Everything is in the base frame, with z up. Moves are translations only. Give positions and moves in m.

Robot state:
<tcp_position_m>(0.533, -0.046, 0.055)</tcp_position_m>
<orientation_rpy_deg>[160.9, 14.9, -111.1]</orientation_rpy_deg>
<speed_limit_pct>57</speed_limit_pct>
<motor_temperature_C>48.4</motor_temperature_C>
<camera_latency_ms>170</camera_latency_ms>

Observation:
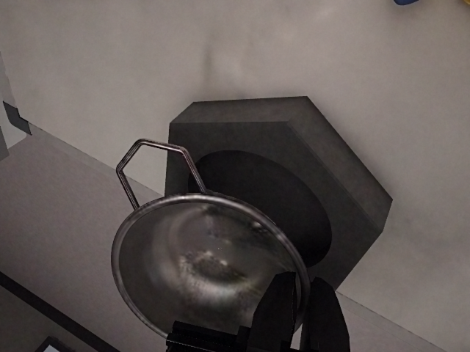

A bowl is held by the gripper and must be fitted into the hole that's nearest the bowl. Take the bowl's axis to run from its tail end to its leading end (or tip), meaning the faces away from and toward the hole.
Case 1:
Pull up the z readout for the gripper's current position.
0.055 m

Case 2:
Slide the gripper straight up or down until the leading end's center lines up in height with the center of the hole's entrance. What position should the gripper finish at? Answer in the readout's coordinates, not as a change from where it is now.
(0.533, -0.046, 0.033)
